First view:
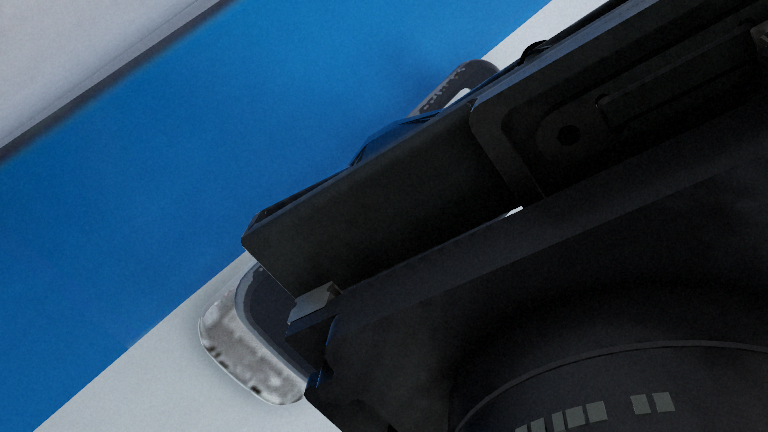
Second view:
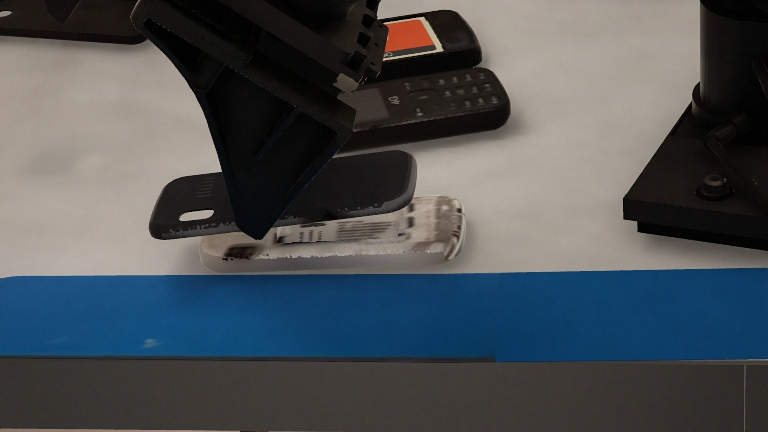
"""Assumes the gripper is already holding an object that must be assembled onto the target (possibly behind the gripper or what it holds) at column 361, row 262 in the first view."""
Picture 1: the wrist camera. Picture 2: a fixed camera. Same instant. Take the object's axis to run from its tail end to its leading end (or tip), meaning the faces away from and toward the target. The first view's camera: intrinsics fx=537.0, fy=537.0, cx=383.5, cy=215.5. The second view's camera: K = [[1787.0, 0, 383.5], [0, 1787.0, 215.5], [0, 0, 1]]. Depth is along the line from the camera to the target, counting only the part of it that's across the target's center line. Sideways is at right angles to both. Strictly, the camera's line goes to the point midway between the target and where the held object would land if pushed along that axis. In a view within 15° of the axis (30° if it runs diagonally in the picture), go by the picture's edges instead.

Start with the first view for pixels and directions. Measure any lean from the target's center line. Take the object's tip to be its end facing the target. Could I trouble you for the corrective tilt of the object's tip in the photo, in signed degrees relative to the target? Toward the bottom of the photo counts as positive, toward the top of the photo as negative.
-4.7°
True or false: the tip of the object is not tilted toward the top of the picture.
True
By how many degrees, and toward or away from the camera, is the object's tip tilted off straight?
1.6 degrees, toward the camera.
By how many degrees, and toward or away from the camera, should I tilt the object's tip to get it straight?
1.6 degrees, away from the camera.
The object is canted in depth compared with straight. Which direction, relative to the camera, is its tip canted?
Toward the camera
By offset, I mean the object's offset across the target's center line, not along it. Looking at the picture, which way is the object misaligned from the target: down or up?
Up
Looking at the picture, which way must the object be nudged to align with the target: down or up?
Down
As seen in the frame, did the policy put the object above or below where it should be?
Above
